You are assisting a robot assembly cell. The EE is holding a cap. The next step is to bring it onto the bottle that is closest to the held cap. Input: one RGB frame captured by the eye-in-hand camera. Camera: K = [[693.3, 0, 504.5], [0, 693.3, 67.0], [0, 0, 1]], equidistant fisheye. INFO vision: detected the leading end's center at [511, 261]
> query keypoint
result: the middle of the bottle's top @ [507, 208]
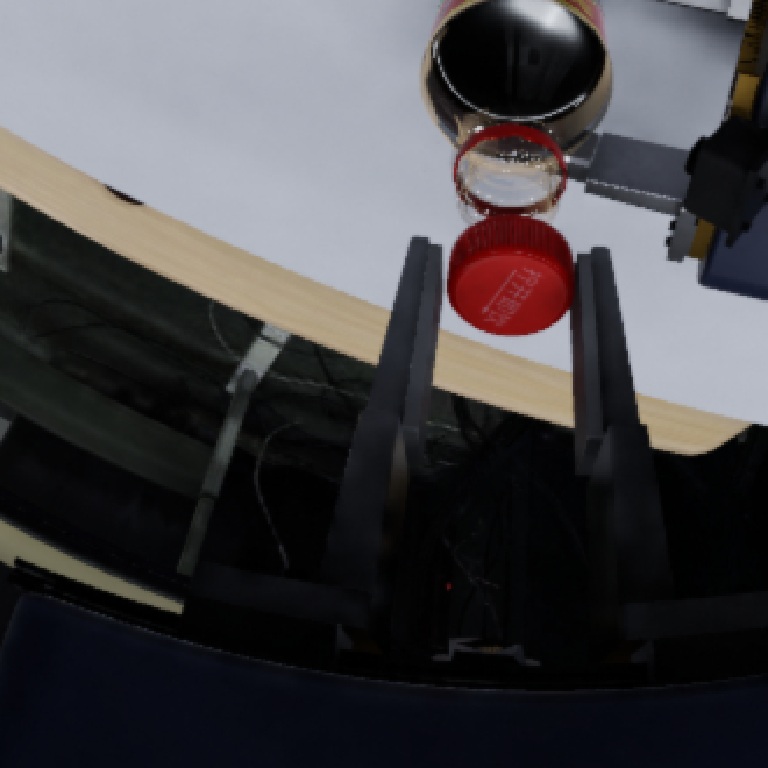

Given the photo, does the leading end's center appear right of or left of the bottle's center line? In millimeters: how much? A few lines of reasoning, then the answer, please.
Leading end at [511, 261], bottle at [507, 208]
Gap along the axis ≈ 13.1 mm
Pushed straight on, it lands at [513, 224]
Its miss has a component of 6.8 px right
Scale that way ≈ 3.94 px/mm
Offset = 6.8 / 3.94 = 1.7 mm
So: right, 1.7 mm

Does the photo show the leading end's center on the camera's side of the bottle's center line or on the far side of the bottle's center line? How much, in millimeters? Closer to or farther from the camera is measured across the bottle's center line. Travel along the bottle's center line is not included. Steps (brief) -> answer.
Leading end at [511, 261], bottle at [507, 208]
Gap along the axis ≈ 13.1 mm
Pushed straight on, it lands at [513, 224]
Its miss has a component of 16.1 px away from the camera
Scale that way ≈ 2.85 px/mm
Offset = 16.1 / 2.85 = 5.6 mm
So: far side, 5.6 mm

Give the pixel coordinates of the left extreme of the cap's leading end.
[450, 258]

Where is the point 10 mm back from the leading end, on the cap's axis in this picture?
[510, 289]

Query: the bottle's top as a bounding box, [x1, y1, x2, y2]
[457, 170, 557, 242]

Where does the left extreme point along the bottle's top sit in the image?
[457, 205]

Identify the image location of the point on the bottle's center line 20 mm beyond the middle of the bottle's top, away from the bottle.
[504, 266]

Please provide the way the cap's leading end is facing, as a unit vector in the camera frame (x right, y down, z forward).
[0.03, -0.42, 0.91]

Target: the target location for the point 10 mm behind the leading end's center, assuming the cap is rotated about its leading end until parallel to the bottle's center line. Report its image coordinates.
[509, 293]
